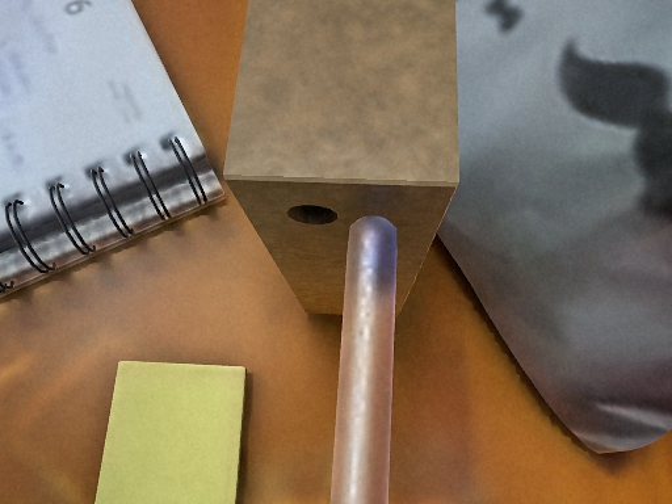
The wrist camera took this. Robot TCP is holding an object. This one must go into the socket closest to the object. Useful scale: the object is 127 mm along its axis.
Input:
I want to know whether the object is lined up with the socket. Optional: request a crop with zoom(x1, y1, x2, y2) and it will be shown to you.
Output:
zoom(270, 130, 560, 420)
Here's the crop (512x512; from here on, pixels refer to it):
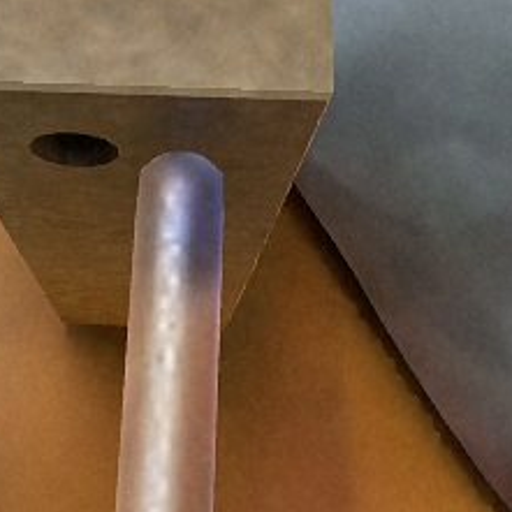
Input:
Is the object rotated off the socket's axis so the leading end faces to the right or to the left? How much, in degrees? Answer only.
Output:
0.7° right
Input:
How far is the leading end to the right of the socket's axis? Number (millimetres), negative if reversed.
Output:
+9.4
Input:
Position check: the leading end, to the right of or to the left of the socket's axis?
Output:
right
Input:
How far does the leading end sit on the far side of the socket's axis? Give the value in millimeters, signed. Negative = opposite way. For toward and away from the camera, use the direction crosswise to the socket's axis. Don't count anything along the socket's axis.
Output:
-2.9
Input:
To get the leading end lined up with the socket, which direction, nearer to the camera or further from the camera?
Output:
further
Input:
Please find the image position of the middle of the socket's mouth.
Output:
[74, 150]
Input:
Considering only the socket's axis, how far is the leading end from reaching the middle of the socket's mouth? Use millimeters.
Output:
1.5 mm
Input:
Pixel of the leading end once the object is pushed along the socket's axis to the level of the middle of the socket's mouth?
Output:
[182, 144]
